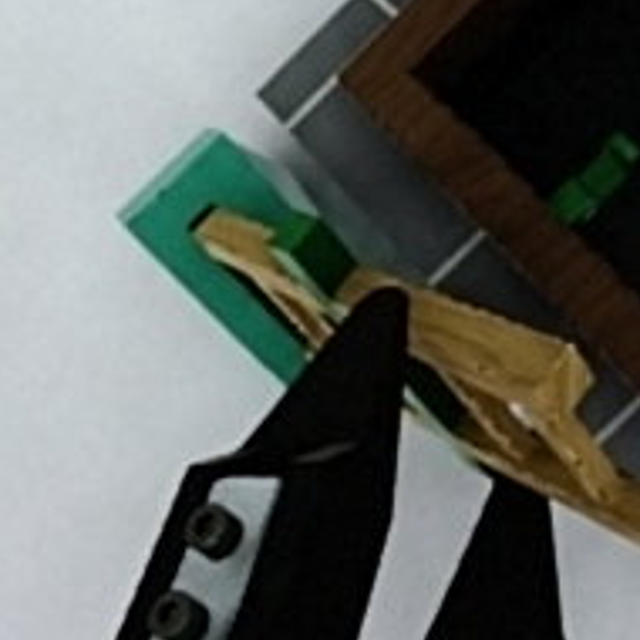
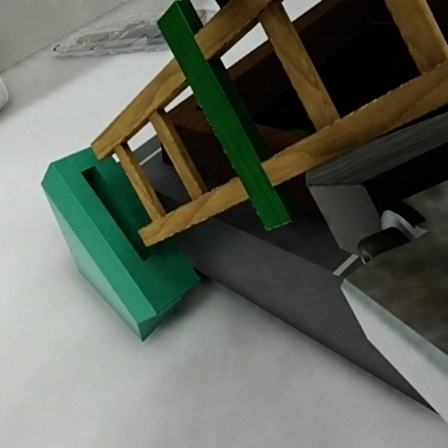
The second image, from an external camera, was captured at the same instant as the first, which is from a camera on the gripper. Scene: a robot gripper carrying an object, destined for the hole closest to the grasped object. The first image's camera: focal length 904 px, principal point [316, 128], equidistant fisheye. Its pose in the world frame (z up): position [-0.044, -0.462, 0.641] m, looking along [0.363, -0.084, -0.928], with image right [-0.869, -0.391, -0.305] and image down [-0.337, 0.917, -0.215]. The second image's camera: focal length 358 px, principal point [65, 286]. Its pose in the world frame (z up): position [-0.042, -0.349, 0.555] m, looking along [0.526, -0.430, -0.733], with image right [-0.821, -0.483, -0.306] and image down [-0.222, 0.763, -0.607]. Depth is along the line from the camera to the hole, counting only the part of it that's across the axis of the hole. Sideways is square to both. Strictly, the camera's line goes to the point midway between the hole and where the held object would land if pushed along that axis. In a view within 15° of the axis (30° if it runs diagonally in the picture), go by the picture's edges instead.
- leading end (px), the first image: [270, 292]
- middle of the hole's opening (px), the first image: [268, 285]
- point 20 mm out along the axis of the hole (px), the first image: [300, 309]
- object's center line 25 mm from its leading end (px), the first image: [337, 327]
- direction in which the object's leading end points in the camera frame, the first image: [-0.52, -0.09, 0.85]
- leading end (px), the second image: [124, 193]
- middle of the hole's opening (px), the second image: [118, 212]
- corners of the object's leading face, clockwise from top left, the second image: [89, 144], [102, 140], [157, 240], [146, 247]
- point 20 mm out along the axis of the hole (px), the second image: [144, 184]
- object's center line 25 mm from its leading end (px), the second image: [173, 158]
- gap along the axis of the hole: 10.5 mm
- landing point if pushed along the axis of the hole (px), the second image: [111, 207]
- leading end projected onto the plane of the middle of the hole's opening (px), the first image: [255, 280]
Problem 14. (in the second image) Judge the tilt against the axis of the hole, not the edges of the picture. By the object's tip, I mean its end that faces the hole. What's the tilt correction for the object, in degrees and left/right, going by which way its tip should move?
10° right
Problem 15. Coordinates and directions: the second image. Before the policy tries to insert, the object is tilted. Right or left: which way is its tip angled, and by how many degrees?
Left, 10 degrees
